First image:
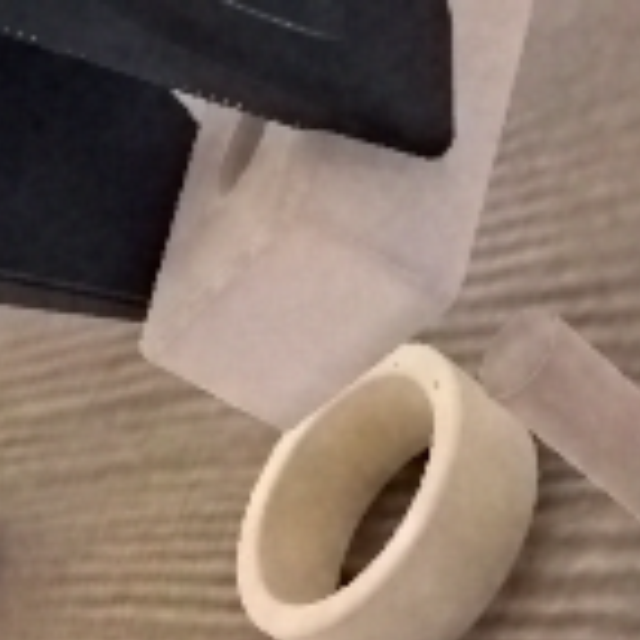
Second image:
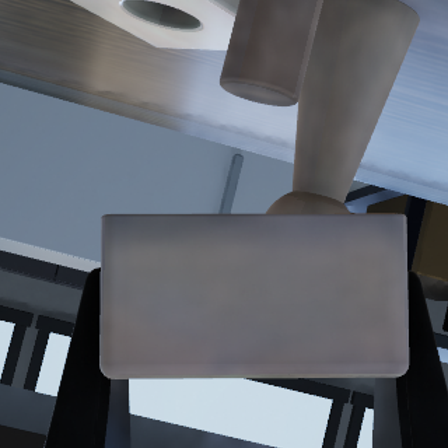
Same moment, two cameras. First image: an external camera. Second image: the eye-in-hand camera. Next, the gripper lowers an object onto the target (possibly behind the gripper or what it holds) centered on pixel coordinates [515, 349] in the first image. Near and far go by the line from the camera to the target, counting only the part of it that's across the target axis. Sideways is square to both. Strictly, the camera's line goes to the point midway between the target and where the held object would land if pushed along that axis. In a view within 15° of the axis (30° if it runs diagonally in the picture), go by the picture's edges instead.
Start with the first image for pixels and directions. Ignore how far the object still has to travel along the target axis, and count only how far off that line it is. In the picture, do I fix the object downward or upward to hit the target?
Fix it downward in the picture.
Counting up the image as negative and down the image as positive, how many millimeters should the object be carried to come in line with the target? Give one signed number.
+1.5 mm
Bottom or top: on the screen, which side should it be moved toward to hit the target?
bottom
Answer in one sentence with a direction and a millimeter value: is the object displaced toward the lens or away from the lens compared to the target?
It is displaced 5.0 mm away from the lens.
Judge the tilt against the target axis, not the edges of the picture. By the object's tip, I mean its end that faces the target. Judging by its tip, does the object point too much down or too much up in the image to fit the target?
up
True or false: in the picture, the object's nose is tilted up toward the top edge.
True
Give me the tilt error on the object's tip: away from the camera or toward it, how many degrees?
Toward the camera, 11°
